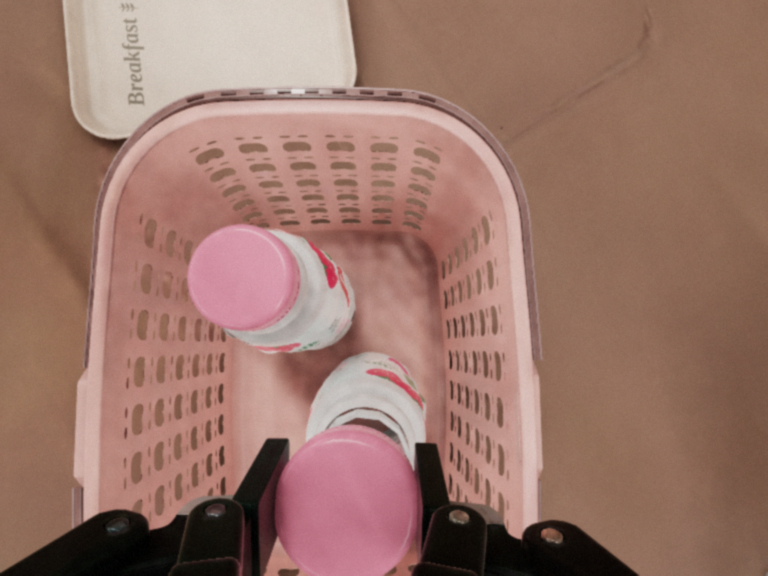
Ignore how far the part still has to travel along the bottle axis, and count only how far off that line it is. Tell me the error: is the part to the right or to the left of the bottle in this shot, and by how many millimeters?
To the left, 2.7 millimeters
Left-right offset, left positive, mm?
2.7 mm
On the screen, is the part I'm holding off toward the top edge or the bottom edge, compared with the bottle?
bottom
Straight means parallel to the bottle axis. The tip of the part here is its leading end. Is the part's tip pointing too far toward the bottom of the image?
Yes
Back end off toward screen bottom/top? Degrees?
Toward screen top, 4°
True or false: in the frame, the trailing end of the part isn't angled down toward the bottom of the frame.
True
